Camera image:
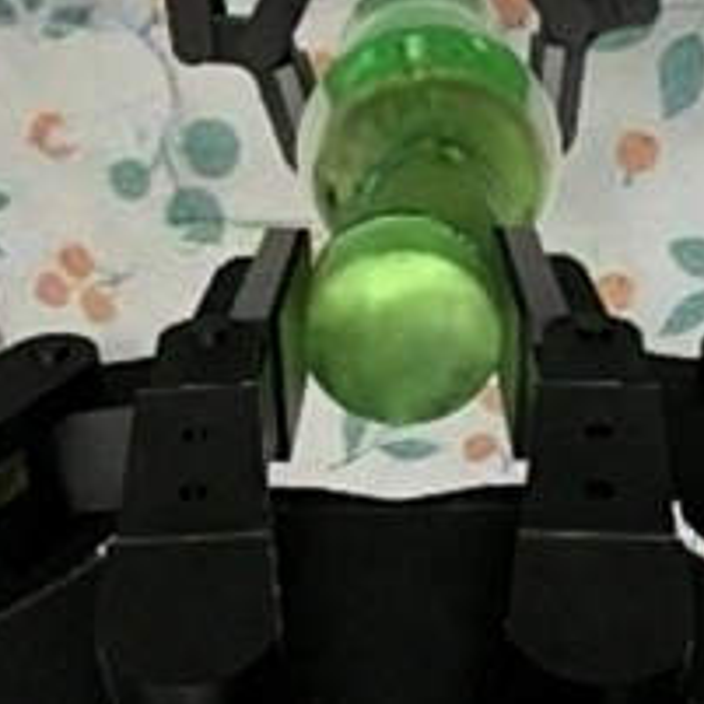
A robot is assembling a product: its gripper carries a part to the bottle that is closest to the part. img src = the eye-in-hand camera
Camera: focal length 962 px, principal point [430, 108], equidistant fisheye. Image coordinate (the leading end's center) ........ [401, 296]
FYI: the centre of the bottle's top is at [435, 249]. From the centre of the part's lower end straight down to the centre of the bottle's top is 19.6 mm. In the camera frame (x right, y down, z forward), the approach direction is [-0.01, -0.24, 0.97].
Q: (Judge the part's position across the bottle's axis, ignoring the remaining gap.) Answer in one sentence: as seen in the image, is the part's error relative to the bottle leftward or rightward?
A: Its error is leftward.
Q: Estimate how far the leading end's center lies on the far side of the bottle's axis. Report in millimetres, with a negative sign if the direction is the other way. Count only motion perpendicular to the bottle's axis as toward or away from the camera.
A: 0.1
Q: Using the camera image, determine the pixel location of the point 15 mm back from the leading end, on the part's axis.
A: [402, 338]
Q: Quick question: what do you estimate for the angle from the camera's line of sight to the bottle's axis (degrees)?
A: 22 degrees
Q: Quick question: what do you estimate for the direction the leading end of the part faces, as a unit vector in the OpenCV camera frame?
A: [-0.03, -0.24, 0.97]
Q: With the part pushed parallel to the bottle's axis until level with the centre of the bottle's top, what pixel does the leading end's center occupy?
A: [403, 250]
